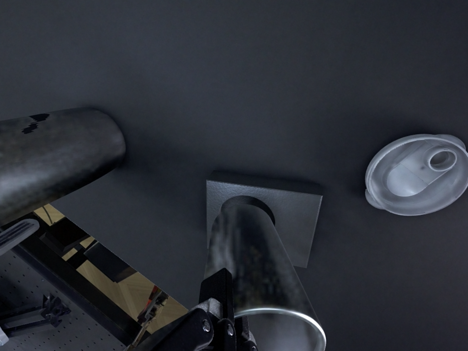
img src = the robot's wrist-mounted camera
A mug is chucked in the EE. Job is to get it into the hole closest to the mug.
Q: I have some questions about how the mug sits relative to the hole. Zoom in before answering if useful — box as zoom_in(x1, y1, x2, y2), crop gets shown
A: zoom_in(110, 81, 380, 351)
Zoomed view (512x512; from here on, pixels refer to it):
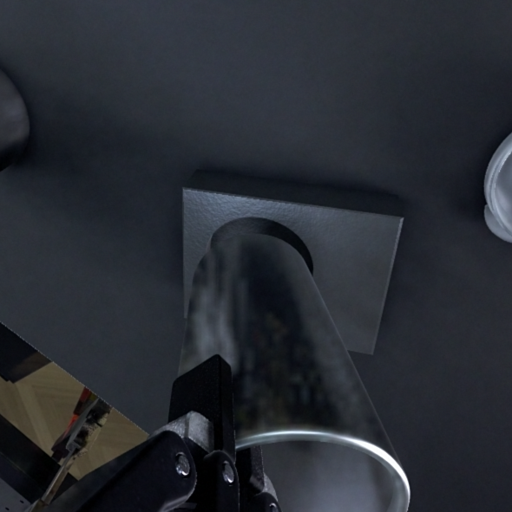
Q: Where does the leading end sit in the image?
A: [250, 281]
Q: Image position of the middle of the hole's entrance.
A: [257, 265]
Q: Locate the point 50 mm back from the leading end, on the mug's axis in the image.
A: [259, 345]
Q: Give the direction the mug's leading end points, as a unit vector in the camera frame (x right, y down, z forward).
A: [-0.06, -0.42, 0.91]
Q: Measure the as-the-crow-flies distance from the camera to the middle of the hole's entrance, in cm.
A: 29.0 cm
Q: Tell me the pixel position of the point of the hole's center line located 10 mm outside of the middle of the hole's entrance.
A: [254, 274]
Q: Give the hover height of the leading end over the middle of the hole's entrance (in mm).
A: 23.8 mm
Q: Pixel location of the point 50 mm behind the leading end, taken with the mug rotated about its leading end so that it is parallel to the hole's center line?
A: [230, 342]
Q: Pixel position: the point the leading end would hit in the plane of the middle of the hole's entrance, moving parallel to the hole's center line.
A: [257, 259]
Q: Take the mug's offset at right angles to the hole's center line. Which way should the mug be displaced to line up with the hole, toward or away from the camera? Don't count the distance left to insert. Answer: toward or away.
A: away
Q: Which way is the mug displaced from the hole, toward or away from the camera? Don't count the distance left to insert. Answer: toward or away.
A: toward
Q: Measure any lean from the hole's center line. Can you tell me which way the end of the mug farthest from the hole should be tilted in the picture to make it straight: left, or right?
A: Left
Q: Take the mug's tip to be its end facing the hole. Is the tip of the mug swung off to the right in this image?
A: No.
